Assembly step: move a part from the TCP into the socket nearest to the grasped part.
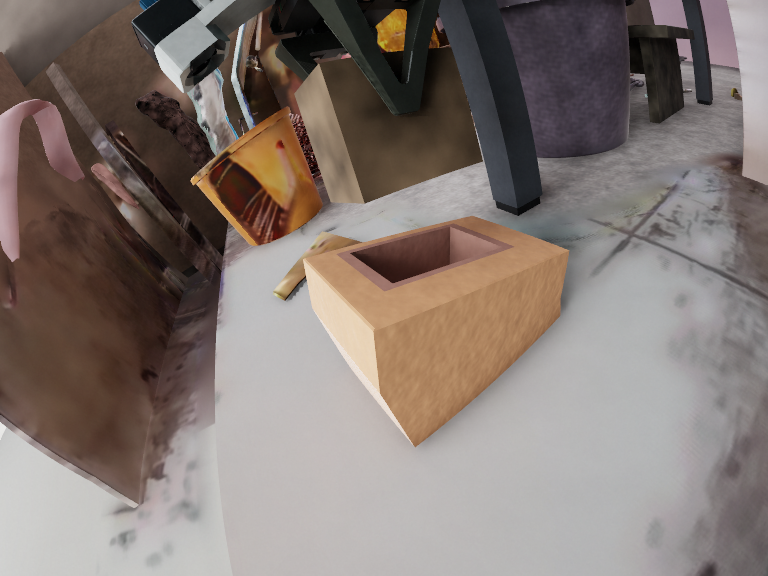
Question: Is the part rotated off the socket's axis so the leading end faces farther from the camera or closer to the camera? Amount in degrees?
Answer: 2° closer
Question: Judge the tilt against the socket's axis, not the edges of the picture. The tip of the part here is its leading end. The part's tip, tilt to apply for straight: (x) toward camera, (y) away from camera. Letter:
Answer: y
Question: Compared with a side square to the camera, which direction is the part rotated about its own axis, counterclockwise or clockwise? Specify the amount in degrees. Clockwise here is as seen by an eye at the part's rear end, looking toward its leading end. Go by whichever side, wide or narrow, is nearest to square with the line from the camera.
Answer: 31° counterclockwise
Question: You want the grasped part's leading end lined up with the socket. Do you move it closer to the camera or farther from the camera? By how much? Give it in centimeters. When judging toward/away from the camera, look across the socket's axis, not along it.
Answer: 0.6 cm closer
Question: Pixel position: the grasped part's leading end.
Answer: (406, 180)
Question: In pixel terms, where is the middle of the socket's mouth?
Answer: (427, 249)
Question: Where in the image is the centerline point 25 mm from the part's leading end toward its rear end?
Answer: (394, 139)
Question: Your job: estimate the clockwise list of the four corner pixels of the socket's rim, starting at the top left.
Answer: (349, 253), (450, 226), (502, 247), (392, 283)
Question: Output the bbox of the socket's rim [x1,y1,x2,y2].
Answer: [349, 226, 502, 283]
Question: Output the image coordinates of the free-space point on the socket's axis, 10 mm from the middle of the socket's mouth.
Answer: (426, 233)
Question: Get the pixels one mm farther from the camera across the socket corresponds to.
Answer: 0.6
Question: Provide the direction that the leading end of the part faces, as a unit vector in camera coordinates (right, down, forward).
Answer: [0.28, 0.87, 0.41]
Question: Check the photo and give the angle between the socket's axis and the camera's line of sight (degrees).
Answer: 68
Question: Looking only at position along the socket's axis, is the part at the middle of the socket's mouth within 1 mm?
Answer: no
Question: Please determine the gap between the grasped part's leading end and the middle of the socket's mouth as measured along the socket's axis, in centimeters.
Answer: 4.2
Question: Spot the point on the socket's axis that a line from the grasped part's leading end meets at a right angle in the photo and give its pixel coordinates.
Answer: (425, 181)
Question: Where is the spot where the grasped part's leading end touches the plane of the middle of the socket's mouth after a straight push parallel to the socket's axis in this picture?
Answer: (409, 246)
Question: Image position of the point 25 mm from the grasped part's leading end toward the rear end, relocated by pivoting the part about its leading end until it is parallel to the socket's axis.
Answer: (403, 138)
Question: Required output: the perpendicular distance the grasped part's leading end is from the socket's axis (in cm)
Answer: 1.3
